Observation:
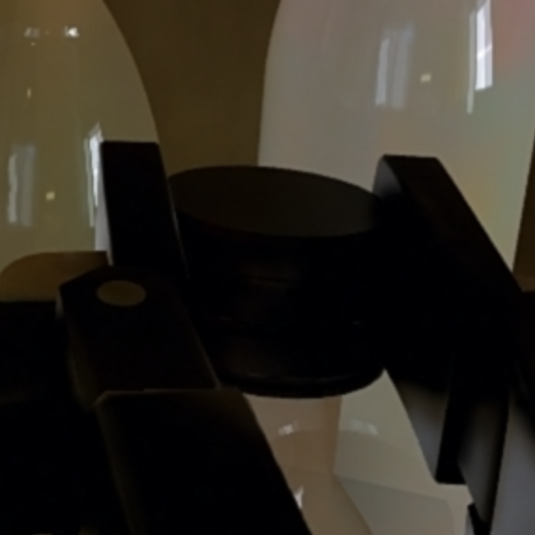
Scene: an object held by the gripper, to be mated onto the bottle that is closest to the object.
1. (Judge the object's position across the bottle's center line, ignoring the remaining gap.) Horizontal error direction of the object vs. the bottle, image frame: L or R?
R
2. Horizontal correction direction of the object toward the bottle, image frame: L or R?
L
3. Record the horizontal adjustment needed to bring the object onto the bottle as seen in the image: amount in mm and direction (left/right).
2.1 mm left
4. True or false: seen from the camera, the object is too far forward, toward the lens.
True
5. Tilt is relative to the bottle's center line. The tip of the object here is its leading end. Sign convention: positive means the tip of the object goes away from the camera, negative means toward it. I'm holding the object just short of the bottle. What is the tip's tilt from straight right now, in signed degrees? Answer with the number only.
-14
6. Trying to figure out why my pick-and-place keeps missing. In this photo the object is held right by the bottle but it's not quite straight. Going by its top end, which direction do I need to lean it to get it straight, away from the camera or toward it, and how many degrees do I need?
Toward the camera, 14°
